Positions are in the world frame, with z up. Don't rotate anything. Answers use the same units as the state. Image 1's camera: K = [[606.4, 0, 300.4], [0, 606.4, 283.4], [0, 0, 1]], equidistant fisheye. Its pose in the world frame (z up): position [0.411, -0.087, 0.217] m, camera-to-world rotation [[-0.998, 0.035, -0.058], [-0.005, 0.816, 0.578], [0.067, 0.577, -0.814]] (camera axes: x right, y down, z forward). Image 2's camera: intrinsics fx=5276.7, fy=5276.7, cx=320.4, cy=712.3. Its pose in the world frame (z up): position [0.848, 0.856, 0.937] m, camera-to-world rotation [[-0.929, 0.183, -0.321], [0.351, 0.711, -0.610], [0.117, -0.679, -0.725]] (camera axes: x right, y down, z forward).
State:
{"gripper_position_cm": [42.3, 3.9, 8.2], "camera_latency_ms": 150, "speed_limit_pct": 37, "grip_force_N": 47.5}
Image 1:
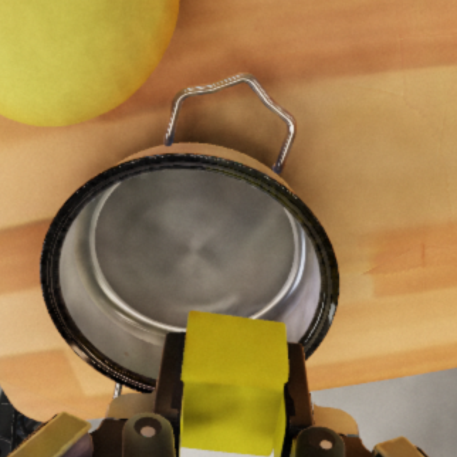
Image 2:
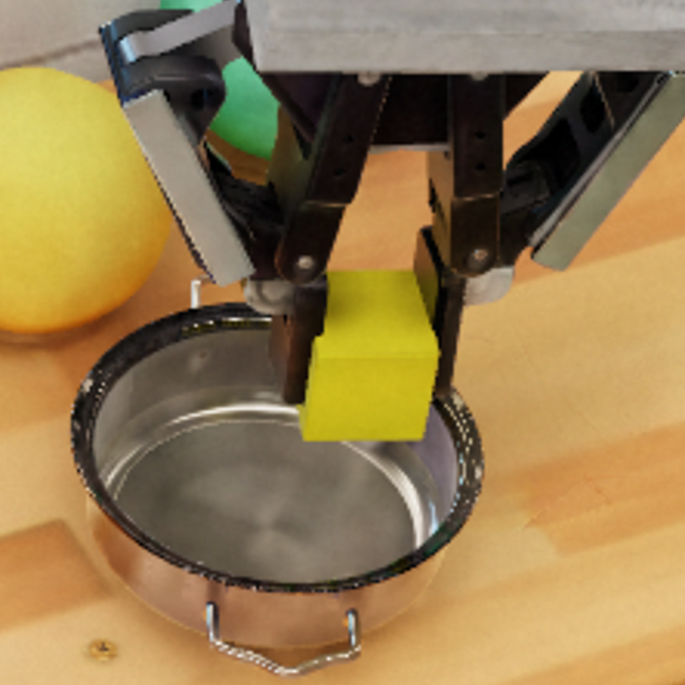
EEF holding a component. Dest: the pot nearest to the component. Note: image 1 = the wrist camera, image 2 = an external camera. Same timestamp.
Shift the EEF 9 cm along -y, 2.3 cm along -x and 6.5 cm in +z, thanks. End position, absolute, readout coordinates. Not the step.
[40.0, -5.1, 14.7]

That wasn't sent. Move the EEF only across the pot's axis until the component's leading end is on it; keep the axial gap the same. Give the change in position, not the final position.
[1.4, -0.8, 0.0]
